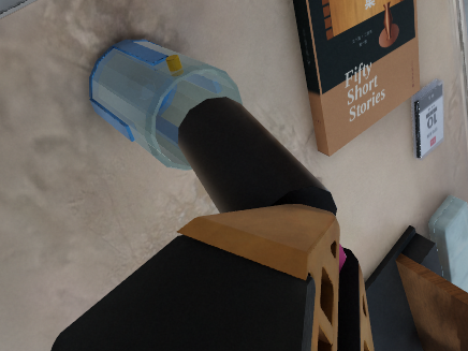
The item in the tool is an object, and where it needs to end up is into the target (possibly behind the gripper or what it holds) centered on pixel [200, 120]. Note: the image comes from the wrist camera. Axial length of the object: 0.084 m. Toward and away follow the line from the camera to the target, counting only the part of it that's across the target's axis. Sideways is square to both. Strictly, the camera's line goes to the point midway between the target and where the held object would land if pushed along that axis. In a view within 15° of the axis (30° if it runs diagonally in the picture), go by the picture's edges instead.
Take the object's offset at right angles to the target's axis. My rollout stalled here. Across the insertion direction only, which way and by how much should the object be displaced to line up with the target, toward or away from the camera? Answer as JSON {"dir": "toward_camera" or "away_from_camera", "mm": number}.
{"dir": "away_from_camera", "mm": 3}

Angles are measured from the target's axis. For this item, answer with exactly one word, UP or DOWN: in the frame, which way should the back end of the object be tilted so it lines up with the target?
UP

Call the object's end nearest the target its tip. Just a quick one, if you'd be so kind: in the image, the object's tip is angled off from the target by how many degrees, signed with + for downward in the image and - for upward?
-12.5°

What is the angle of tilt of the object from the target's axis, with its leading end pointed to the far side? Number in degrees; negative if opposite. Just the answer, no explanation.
4.2

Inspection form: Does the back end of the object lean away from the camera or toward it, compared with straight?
The back end leans 4.2° toward the camera.

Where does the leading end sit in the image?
(213, 130)

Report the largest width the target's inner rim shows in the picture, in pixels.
98 px

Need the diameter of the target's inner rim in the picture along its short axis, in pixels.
78 px

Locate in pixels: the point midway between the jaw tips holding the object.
(326, 228)

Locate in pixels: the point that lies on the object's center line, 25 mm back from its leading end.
(237, 160)

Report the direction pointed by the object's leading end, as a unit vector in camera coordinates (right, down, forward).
[-0.48, -0.37, 0.80]

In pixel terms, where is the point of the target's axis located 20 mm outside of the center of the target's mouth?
(223, 133)

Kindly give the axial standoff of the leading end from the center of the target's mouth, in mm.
17 mm

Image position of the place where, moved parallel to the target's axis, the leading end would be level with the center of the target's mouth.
(193, 119)
